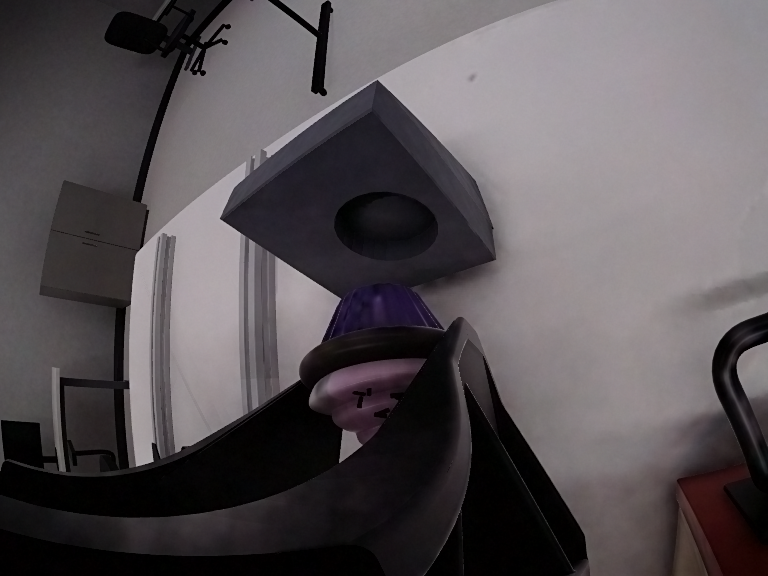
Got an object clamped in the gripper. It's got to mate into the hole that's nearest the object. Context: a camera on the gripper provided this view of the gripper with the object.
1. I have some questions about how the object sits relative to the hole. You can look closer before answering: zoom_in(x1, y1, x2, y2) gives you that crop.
zoom_in(240, 120, 590, 470)
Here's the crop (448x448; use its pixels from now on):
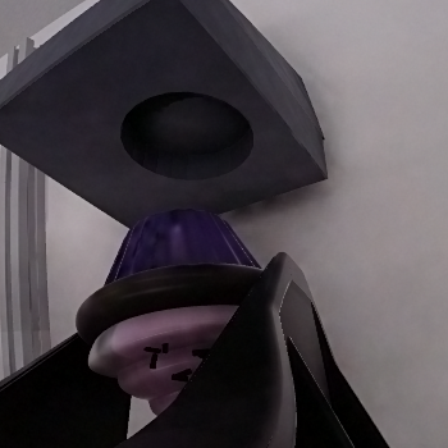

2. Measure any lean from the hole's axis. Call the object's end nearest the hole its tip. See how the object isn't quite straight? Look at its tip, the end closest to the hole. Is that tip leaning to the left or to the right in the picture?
Left

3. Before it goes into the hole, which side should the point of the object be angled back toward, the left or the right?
It should be angled back toward the right.

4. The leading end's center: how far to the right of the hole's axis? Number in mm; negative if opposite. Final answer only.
-0.3

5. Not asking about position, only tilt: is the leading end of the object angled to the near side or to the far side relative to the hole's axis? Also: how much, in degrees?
1° to the far side

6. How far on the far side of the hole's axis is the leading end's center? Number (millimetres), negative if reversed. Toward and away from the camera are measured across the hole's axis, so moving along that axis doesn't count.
+3.8
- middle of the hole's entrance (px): (186, 140)
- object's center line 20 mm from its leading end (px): (185, 302)
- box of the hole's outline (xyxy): [120, 91, 253, 180]
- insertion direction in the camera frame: [0.07, -0.85, 0.52]
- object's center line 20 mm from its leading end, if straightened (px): (171, 302)
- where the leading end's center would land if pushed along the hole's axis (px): (185, 148)
